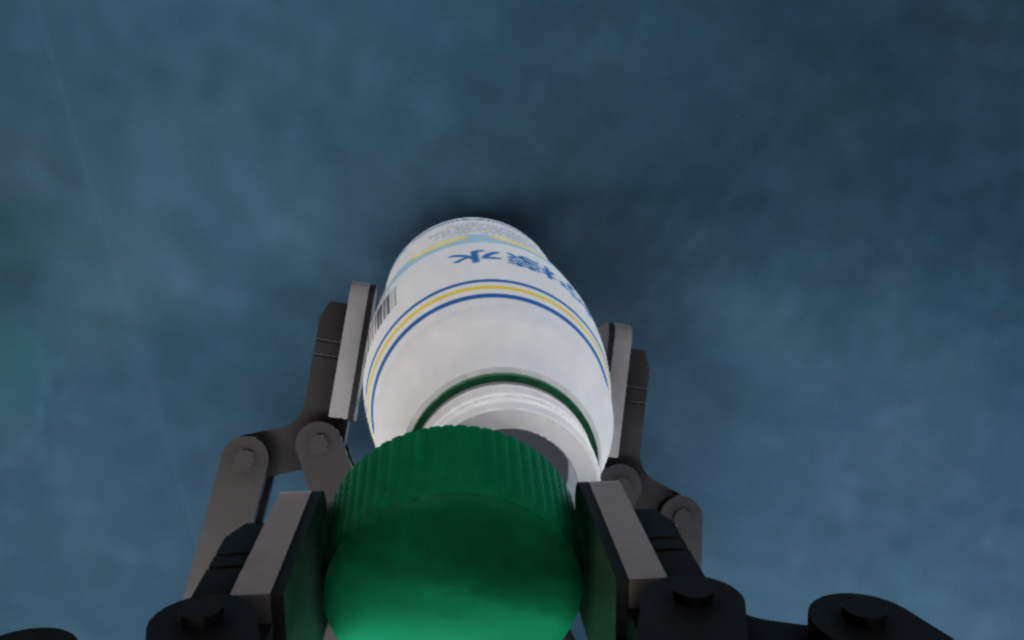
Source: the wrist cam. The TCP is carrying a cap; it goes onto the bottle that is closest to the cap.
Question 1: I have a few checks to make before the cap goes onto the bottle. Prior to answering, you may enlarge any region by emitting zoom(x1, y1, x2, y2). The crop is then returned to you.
zoom(180, 190, 630, 640)
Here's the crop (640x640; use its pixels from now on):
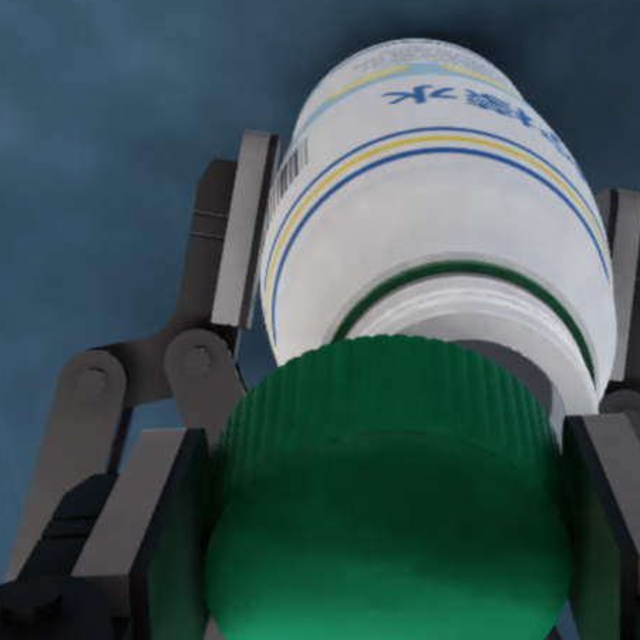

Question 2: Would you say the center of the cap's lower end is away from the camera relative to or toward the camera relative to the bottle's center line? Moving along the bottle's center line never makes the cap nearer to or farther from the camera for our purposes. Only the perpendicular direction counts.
Away
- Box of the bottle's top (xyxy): [329, 308, 599, 563]

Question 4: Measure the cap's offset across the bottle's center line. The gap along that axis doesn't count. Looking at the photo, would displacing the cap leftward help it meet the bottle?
No

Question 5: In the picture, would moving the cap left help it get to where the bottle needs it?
No
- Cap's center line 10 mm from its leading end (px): x=389, y=537
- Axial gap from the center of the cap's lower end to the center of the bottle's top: 8.2 mm
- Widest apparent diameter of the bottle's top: 271 px
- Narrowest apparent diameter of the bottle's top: 251 px
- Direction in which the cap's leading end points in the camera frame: [-0.07, -0.45, 0.89]
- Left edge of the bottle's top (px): x=328, y=453
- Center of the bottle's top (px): x=465, y=438

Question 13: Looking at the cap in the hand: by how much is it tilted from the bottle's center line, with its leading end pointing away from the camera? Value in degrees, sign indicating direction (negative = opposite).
-15
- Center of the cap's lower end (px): x=387, y=480
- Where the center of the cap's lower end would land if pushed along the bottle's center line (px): x=387, y=452
